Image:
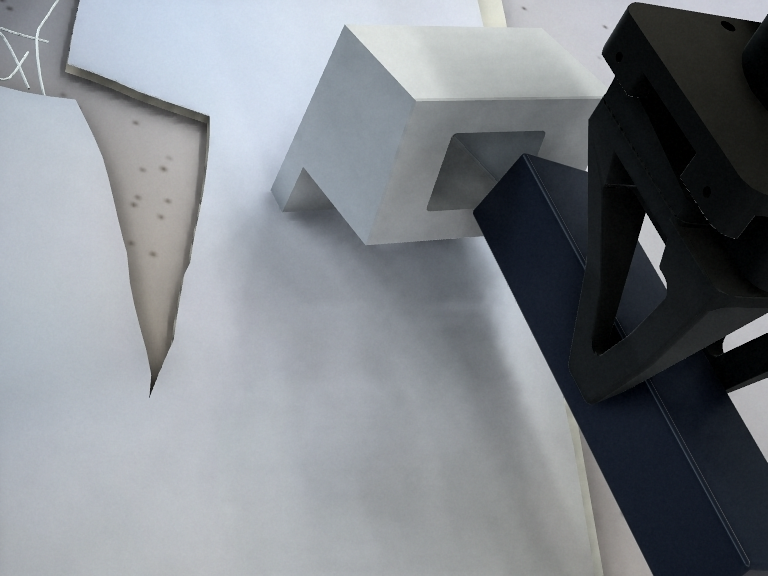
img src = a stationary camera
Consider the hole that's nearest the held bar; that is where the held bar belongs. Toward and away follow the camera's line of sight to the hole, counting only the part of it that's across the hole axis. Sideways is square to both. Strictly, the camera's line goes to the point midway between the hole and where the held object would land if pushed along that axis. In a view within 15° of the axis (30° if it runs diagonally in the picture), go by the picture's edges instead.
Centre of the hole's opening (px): (486, 170)
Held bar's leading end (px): (535, 192)
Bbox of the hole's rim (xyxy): [425, 130, 546, 211]
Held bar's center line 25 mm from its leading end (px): (568, 252)
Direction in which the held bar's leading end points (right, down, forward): [-0.32, -0.74, 0.59]
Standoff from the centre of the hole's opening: 6.2 mm
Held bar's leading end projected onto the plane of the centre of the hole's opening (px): (525, 181)
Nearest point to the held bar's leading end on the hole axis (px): (497, 182)
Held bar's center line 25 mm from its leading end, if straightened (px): (581, 240)
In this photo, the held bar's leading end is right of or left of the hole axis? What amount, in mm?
6.3 mm right
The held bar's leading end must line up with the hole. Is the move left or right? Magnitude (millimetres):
6.3 mm left
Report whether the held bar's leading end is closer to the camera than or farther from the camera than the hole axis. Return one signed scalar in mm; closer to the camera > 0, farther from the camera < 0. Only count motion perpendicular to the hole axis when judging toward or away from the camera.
-16.1
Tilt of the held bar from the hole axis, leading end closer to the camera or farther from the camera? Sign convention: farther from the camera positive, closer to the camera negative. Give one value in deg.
-1
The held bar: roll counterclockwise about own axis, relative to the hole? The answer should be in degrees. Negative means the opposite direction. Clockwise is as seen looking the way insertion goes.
-14
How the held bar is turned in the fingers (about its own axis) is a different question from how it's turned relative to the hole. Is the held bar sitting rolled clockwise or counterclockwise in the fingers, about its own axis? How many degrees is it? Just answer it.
11° clockwise
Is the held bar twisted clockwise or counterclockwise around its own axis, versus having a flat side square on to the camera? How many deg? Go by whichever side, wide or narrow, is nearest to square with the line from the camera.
31° counterclockwise
